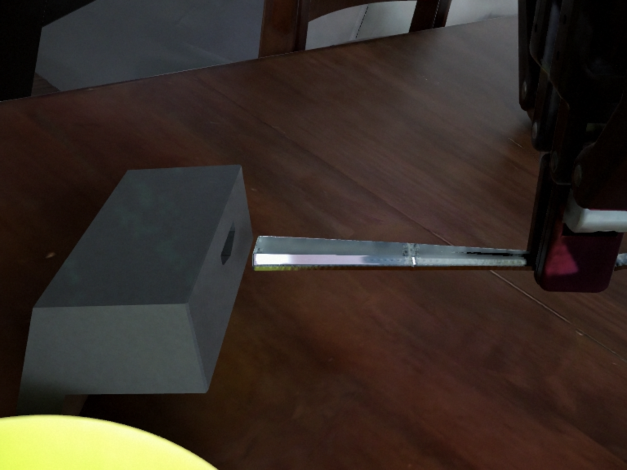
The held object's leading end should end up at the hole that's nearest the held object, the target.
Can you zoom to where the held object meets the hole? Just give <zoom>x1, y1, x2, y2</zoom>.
<zoom>150, 70, 490, 410</zoom>
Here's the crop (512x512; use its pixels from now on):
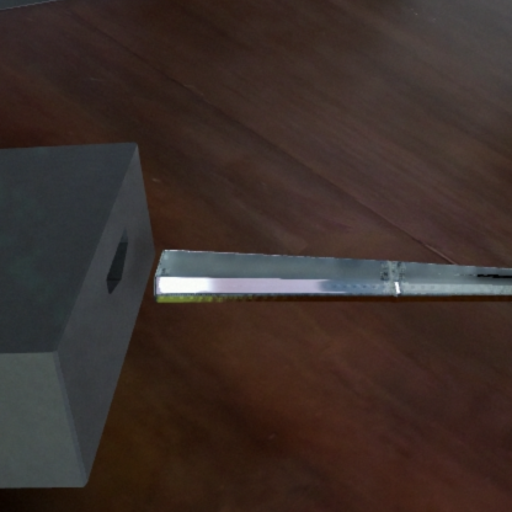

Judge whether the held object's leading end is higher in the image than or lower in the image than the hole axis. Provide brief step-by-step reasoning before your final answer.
Leading end at (154, 277), hole at (118, 264)
Gap along the axis ≈ 7.8 mm
Pushed straight in, it lands at (118, 279)
Its miss has a component of 14.2 px down in the image
Scale that way ≈ 4.73 px/mm
Offset = 14.2 / 4.73 = 3.0 mm
Answer: Lower

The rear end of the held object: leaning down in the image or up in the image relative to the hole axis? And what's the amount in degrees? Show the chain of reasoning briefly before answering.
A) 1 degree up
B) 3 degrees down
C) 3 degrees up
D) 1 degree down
Leading end at (154, 277)
50 mm back along its center line: (393, 281)
If it were straight, that would be at (394, 269)
The difference has a component of 11.6 px down in the image
At about 4.85 px/mm, that's 11.6 / 4.85 = 2.4 mm
Its rear end leans asin(2.4 / 50) = 3° that way, so its leading end points up in the image
Answer: B

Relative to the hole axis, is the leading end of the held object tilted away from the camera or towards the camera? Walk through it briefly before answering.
If it were straight, the held object would be seen about 78° from end-on
It's seen about 83° from end-on
Its rear end leans 83 - 78 = 5° away from the camera, so its leading end points towards the camera
Answer: Towards
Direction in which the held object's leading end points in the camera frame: [-1.00, -0.01, 0.04]
